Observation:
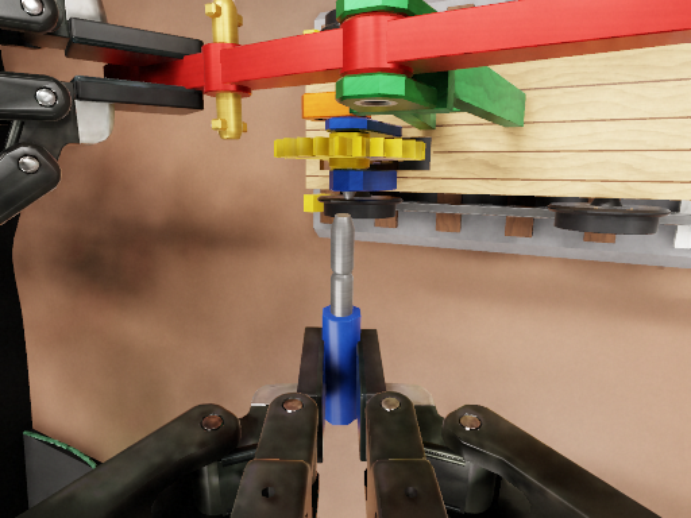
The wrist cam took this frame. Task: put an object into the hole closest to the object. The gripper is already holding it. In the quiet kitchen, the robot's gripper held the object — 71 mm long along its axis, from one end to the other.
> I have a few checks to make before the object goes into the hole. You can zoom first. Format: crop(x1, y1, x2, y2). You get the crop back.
crop(220, 30, 490, 300)
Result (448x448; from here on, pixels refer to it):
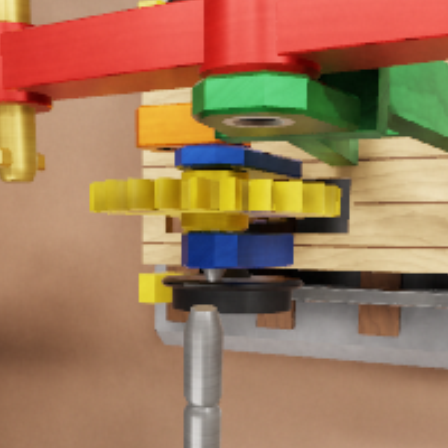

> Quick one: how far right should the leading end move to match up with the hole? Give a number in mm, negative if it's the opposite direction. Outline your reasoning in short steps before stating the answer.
Leading end at (203, 308), hole at (258, 121)
Gap along the axis ≈ 31.1 mm
Pushed straight in, it lands at (205, 120)
Its miss has a component of 52.8 px left
Scale that way ≈ 6.01 px/mm
Offset = 52.8 / 6.01 = 8.8 mm
Final answer: 8.8

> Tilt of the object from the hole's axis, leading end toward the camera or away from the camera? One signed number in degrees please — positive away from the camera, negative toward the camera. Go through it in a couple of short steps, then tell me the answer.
If it were straight, the object would be seen about 95° from end-on
It's seen about 106° from end-on
Its tail end leans 106 - 95 = 11° away from the camera, so its leading end points toward the camera
Final answer: -11
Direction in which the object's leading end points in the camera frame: [0.02, -0.93, -0.37]
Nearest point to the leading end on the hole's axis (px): (254, 308)
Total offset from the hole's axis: 8.8 mm
